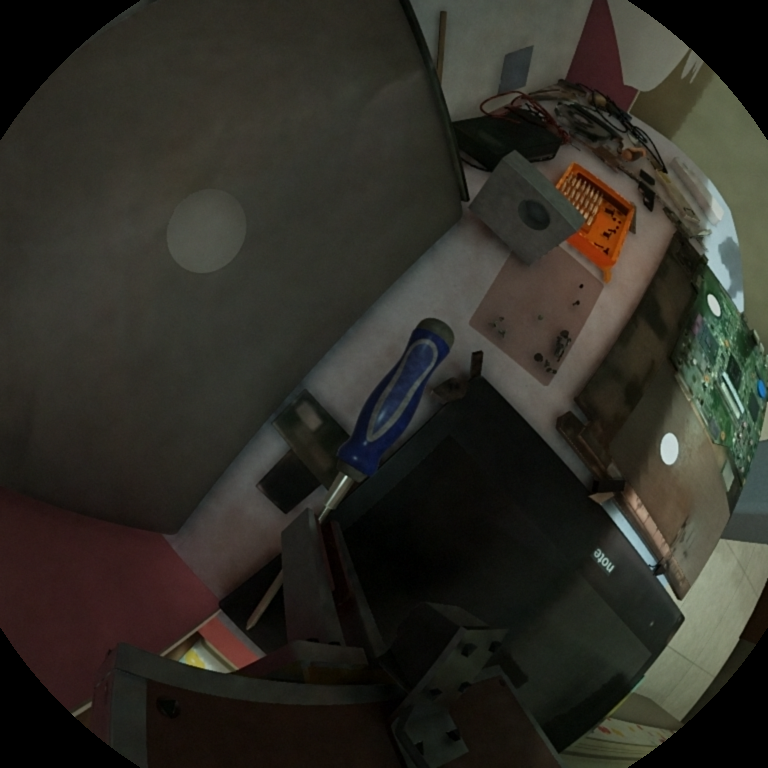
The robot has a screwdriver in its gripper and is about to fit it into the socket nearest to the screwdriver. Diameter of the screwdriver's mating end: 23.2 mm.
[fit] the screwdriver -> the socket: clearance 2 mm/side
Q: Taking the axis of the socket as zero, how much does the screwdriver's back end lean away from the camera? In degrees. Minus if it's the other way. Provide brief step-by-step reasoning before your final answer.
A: If it were straight, the screwdriver would be seen about 66° from end-on
It's seen about 60° from end-on
Its back end leans 66 - 60 = 6° toward the camera, so its leading end points away from the camera
Final answer: -6
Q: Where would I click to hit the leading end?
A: [440, 325]
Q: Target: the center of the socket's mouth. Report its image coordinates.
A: [533, 215]
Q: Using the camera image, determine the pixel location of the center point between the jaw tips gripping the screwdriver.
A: [309, 529]
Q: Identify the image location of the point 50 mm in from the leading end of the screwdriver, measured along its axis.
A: [394, 400]
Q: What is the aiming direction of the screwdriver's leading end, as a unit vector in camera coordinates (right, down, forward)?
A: [0.52, -0.81, 0.26]
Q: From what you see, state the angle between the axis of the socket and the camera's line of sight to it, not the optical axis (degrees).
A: 40°
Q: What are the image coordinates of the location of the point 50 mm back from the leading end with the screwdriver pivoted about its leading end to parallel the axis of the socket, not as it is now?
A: [379, 391]
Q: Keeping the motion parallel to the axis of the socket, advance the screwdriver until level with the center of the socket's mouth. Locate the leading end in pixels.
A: [539, 219]
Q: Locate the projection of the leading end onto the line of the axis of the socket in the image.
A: [433, 319]
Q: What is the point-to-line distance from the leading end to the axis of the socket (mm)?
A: 5.6 mm
